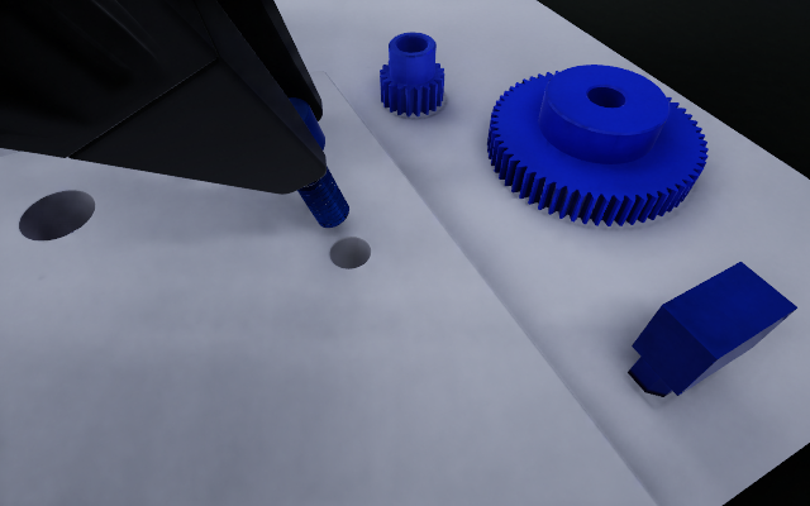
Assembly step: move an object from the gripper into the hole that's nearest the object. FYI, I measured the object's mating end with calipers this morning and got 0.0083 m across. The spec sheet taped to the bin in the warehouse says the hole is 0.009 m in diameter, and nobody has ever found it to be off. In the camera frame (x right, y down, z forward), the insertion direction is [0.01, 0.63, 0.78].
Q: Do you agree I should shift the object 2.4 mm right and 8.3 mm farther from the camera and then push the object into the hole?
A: No. That move goes the wrong way. Swing the object's rear end 15° right, pivoting on its bottom. Shift the object 2.4 mm right and 8.3 mm closer to the camera. Then push it straight in.

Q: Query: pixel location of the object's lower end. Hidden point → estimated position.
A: (333, 214)

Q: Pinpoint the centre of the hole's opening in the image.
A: (350, 251)

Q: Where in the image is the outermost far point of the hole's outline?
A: (347, 236)

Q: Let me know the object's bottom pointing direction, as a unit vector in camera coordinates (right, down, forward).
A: [0.26, 0.56, 0.79]

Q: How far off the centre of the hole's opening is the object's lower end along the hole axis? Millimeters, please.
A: 4.5 mm

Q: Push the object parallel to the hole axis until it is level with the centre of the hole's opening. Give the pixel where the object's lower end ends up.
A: (335, 227)
